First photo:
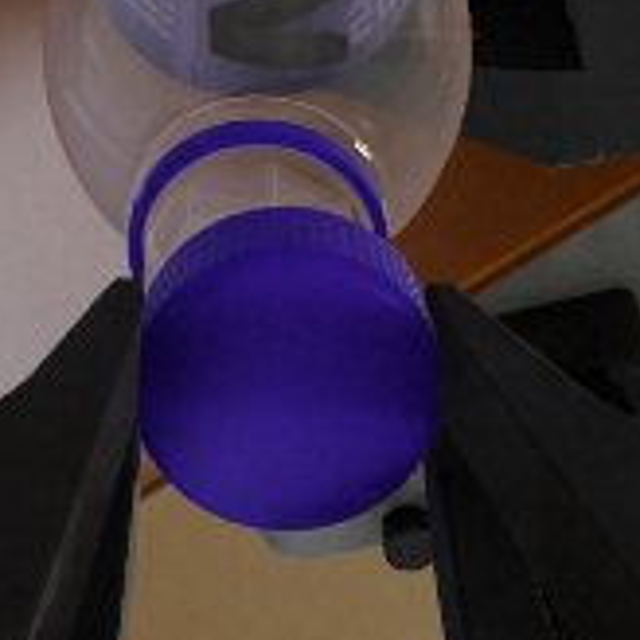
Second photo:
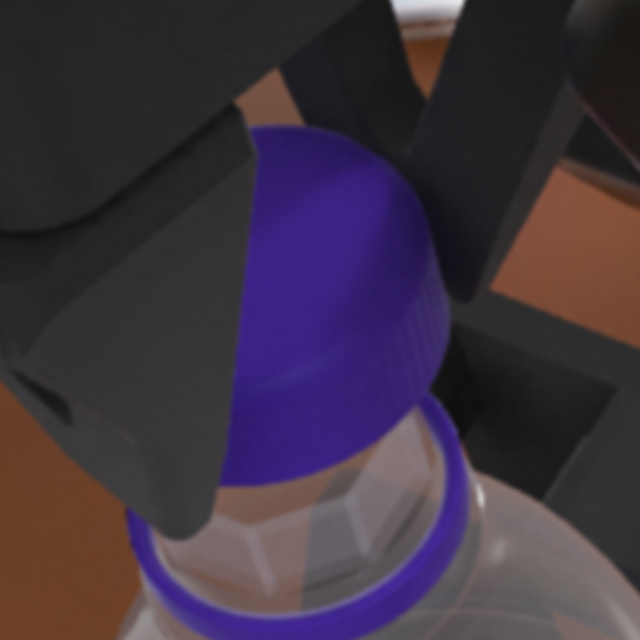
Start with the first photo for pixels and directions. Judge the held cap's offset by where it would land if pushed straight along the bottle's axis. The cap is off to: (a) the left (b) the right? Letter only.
b

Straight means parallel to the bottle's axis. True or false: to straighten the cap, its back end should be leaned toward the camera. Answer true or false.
false
